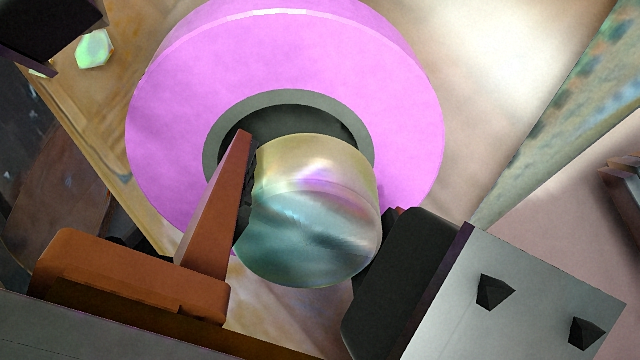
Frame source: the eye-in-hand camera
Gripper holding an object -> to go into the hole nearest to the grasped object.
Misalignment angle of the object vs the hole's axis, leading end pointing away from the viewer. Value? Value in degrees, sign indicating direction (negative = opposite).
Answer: 1

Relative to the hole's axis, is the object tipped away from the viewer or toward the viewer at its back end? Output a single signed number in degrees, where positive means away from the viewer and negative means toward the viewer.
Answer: -1

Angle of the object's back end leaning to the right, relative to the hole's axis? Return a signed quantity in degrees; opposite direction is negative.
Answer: -4

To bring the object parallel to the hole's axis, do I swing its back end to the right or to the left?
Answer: Right

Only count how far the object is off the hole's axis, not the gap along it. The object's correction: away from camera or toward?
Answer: Toward the camera.
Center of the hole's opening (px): x=289, y=167
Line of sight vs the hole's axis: 39°
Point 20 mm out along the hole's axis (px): x=289, y=209
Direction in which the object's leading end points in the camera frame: [0.01, -0.65, 0.76]
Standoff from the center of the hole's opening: 8.1 mm
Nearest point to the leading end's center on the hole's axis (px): x=289, y=183
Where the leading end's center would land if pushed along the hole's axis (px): x=306, y=177
